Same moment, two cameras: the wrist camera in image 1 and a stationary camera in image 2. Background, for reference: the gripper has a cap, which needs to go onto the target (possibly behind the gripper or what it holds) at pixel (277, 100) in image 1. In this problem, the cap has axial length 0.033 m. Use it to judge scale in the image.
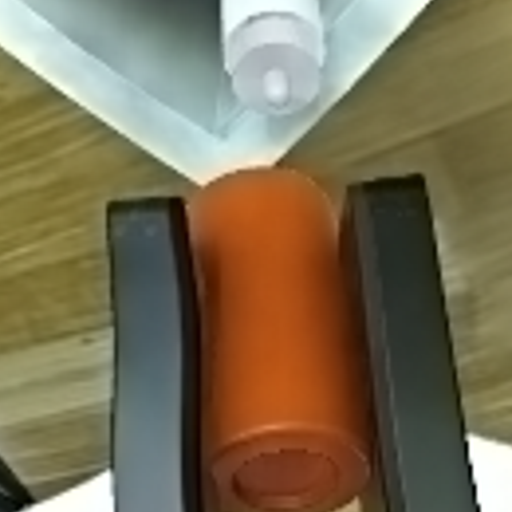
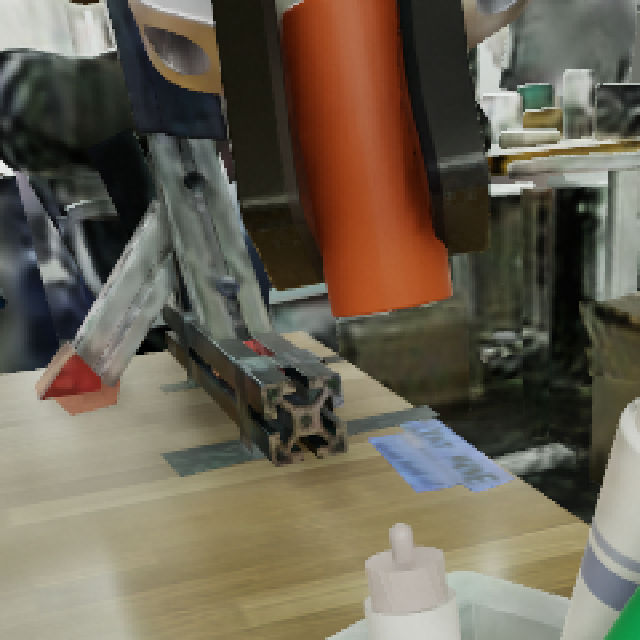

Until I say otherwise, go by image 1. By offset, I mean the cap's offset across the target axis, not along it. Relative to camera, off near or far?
Near
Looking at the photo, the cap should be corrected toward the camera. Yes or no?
No
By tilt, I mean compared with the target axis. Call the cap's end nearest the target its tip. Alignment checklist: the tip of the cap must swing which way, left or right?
right
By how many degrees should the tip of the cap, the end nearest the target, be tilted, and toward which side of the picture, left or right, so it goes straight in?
6.2° to the right
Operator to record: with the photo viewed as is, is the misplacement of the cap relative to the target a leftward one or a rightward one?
Leftward
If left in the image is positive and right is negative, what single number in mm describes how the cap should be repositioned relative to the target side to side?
-1.5 mm
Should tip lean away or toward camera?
away
